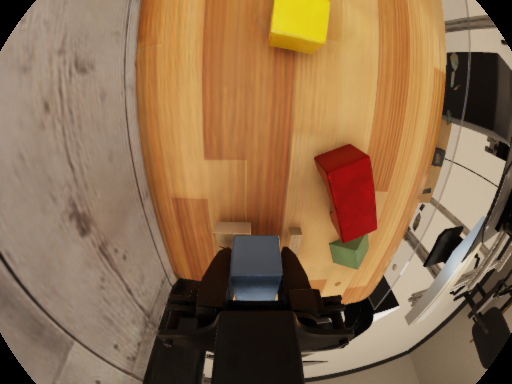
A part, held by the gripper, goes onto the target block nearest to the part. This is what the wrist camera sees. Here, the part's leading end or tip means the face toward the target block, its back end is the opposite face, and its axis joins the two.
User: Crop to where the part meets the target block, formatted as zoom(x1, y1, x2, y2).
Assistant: zoom(180, 150, 350, 320)
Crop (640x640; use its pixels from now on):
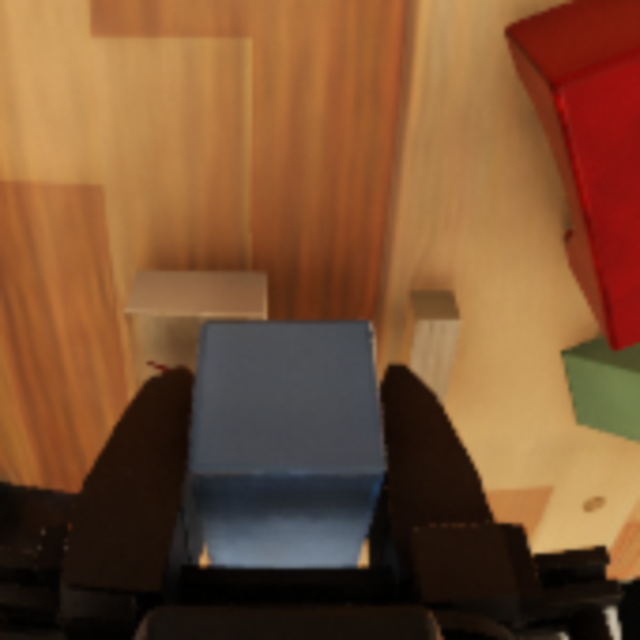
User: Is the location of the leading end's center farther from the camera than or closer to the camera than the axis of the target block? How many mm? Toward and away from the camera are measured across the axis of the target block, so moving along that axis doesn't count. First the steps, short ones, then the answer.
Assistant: Leading end at (283, 404), target block at (202, 417)
Gap along the axis ≈ 10.9 mm
Pushed straight on, it lands at (283, 367)
Its miss has a component of 55.4 px closer to the camera
Scale that way ≈ 3.22 px/mm
Offset = 55.4 / 3.22 = 17.2 mm
So: 17.2 mm closer
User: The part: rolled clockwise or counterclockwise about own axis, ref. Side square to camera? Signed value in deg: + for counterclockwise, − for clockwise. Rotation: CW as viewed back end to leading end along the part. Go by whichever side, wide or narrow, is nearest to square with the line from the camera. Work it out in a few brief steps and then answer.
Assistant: Across its leading end, its midline runs from (208, 403) to (358, 404)
Square to the camera, that would run from (208, 404) to (358, 404)
So it's rolled about 0°
So: 0
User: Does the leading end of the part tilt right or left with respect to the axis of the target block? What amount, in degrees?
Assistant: 1° left
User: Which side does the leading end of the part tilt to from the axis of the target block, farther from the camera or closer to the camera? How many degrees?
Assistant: 14° closer
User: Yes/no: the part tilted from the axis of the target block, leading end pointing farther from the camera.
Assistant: No
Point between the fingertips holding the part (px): (284, 411)
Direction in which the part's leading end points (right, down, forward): [0.00, -0.66, 0.75]
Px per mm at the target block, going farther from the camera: 3.0
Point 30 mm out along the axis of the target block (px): (190, 526)
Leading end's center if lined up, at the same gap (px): (198, 454)
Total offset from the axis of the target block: 23.9 mm
